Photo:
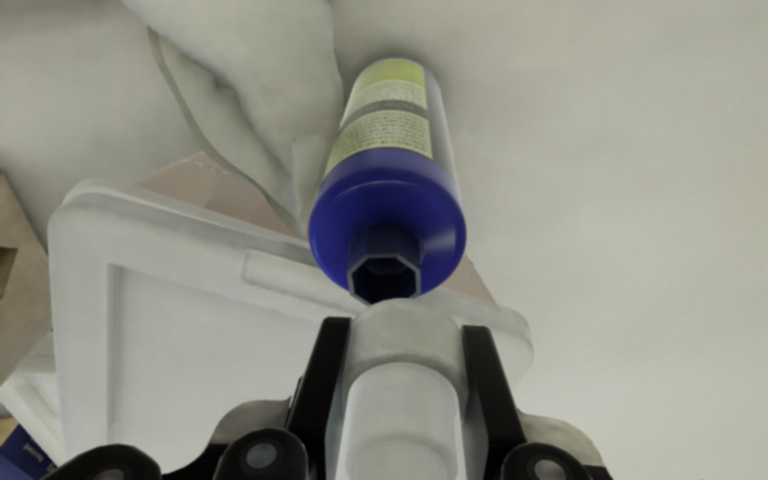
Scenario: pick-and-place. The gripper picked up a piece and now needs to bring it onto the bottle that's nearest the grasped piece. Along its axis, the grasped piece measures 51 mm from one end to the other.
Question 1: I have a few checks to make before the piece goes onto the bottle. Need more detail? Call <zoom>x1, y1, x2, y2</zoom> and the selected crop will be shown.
<zoom>220, 120, 580, 480</zoom>
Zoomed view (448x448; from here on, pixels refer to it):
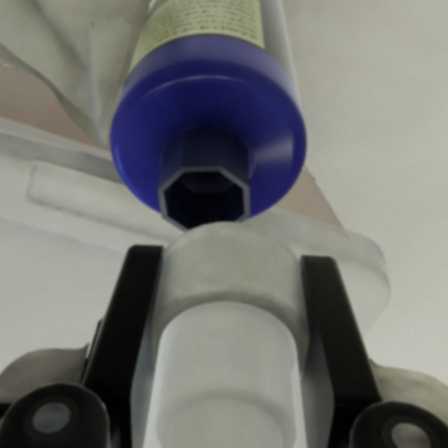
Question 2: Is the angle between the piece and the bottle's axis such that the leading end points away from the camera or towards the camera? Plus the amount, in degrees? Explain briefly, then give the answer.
Leading end at (229, 281)
30 mm back along its center line: (225, 424)
If it were straight, that would be at (228, 440)
The difference has a component of 13.7 px towards the camera
At about 3.65 px/mm, that's 13.7 / 3.65 = 3.8 mm
Its rear end leans asin(3.8 / 30) = 7° that way, so its leading end points away from the camera
Answer: 7 deg away
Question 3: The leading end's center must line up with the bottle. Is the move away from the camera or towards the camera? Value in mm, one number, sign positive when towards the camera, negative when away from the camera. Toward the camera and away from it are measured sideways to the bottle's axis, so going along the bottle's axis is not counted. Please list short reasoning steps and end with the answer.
Leading end at (229, 281), bottle at (204, 202)
Gap along the axis ≈ 24.5 mm
Pushed straight on, it lands at (229, 197)
Its miss has a component of 6.4 px towards the camera
Scale that way ≈ 3.38 px/mm
Offset = 6.4 / 3.38 = 1.9 mm
Answer: -1.9
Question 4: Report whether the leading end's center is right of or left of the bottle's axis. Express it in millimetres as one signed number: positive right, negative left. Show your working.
Leading end at (229, 281), bottle at (204, 202)
Gap along the axis ≈ 24.5 mm
Pushed straight on, it lands at (229, 197)
Its miss has a component of 24.7 px right
Scale that way ≈ 4.42 px/mm
Offset = 24.7 / 4.42 = 5.6 mm
Answer: 5.6
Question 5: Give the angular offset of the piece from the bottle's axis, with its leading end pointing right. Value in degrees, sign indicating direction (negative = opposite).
1
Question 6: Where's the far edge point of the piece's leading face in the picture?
(226, 334)
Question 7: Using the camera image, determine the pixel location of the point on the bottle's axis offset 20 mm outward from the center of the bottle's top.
(200, 268)
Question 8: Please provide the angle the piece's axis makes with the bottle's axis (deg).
7
